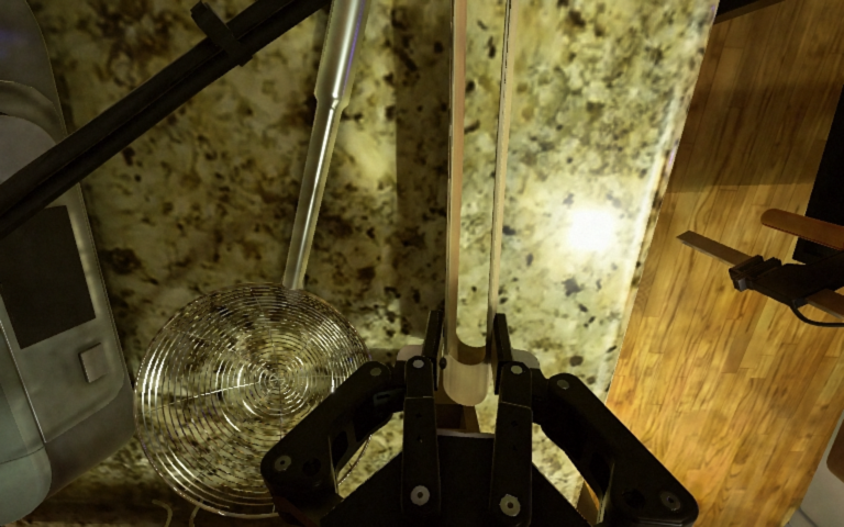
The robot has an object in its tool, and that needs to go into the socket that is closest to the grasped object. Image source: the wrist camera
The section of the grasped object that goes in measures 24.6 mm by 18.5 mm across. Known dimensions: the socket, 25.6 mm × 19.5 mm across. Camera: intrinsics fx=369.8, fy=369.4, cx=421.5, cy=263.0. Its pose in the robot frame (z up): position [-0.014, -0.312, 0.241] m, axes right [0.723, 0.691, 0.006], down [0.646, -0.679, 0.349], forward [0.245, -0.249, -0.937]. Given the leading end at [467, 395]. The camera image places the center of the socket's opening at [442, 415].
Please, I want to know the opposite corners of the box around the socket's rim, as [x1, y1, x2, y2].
[419, 403, 466, 429]
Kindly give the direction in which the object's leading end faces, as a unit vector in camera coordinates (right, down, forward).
[0.00, 0.94, 0.34]
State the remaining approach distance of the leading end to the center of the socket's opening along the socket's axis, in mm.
13.3 mm
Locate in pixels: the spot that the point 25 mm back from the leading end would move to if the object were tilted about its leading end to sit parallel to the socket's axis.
[472, 357]
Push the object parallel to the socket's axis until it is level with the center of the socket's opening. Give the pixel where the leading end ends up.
[465, 413]
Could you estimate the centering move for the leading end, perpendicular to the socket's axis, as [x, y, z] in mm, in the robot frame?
[-10.3, -8.7, 2.4]
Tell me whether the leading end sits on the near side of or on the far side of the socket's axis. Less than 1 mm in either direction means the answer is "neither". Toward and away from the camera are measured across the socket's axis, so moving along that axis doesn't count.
far side
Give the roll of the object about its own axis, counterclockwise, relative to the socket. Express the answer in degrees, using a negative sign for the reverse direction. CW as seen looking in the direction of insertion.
-20.4
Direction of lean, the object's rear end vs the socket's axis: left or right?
left
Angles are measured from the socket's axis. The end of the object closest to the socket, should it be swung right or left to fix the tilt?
It should be swung left.
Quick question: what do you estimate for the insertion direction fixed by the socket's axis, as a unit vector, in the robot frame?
[0.65, -0.76, 0.00]
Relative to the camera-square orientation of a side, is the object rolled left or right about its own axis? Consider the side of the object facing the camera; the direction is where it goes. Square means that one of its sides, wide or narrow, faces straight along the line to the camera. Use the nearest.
left
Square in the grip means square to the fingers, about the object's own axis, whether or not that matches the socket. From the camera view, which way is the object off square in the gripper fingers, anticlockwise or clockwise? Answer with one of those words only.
clockwise
